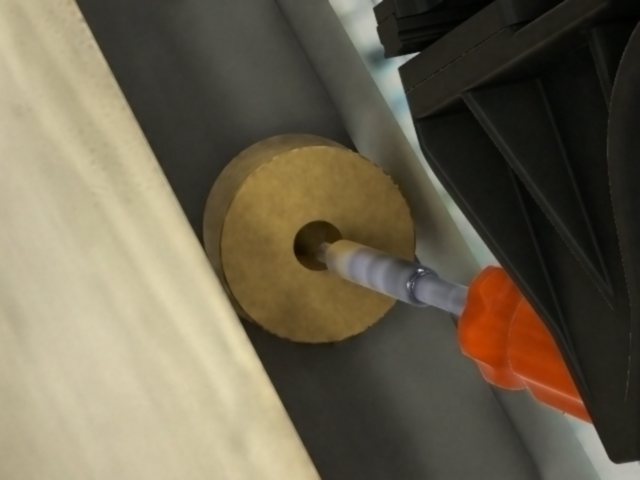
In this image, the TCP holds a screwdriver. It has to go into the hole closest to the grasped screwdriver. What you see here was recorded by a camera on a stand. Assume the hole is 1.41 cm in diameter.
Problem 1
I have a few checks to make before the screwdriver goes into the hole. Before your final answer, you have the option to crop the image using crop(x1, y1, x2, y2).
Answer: crop(250, 180, 370, 300)
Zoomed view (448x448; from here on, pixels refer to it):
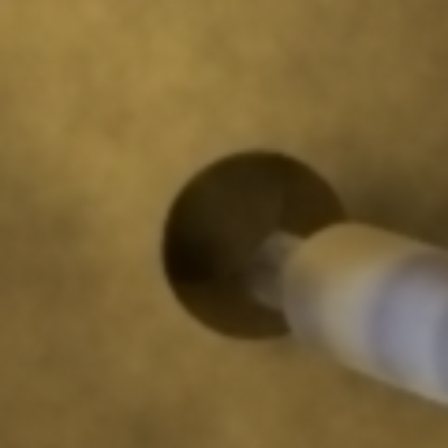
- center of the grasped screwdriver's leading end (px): (265, 262)
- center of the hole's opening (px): (256, 245)
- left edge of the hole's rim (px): (161, 248)
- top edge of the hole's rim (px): (256, 150)
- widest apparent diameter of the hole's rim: 191 px
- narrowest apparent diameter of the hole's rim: 185 px
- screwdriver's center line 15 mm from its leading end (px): (353, 294)
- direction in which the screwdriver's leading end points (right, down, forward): [-0.42, -0.15, 0.90]
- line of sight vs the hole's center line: 13°

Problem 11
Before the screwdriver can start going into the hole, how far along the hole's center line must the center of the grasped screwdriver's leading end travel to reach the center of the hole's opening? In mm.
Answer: Can't tell exactly from nearly end-on: roughly 0 to 24 mm. A look from the side would help.
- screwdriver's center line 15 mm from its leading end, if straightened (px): (302, 294)
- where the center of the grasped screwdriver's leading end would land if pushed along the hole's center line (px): (251, 250)
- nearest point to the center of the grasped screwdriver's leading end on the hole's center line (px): (270, 258)

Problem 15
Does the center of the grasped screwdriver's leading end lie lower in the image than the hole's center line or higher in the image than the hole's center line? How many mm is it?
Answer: 0.3 mm lower

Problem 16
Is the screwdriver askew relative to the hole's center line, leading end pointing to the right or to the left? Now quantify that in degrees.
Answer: 15° left

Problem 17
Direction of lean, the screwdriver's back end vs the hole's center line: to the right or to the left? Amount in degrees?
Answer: 15° right
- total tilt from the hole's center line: 15°
